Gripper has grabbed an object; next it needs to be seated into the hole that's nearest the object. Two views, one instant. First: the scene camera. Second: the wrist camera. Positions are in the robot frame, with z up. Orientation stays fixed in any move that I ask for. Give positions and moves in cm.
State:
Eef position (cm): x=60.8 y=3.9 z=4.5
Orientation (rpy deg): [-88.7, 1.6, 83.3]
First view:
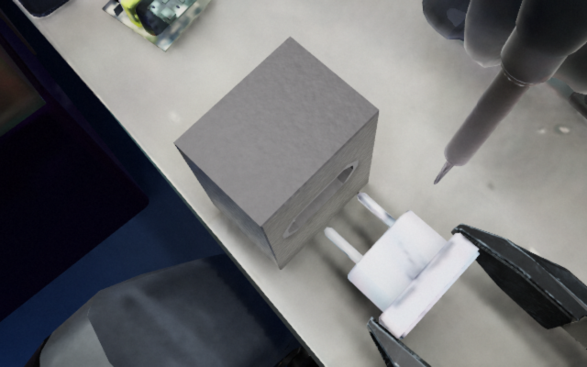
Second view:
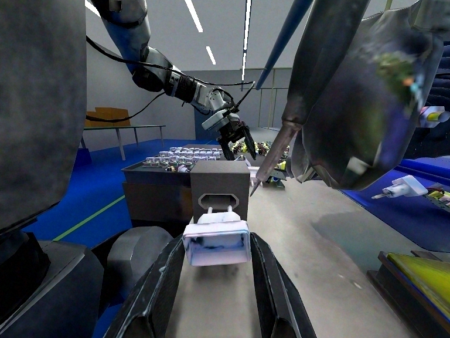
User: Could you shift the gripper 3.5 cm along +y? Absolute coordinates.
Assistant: x=60.8 y=7.4 z=4.5
